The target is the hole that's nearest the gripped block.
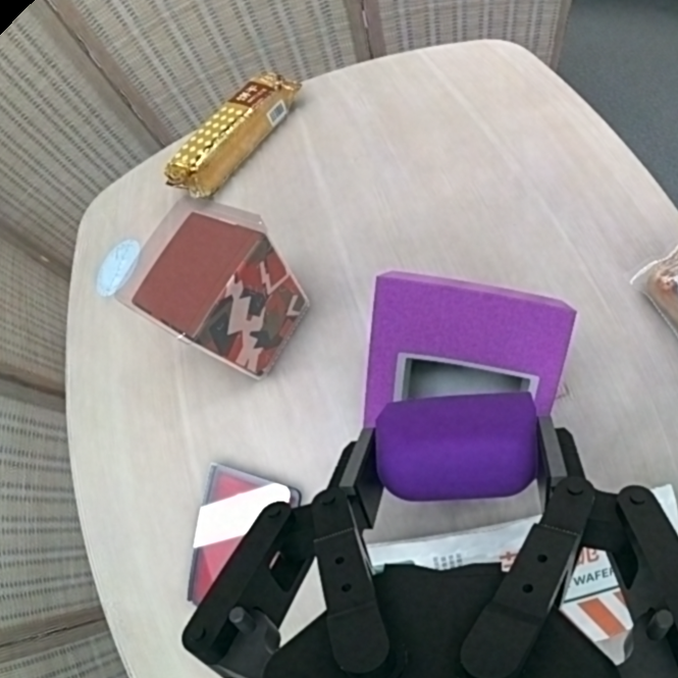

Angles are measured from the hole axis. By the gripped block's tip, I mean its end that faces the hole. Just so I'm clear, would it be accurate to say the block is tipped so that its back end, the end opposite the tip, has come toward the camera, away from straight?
Yes
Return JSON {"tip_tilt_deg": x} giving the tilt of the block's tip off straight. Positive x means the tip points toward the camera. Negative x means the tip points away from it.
{"tip_tilt_deg": -2}
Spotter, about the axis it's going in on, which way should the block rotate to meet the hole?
Clockwise
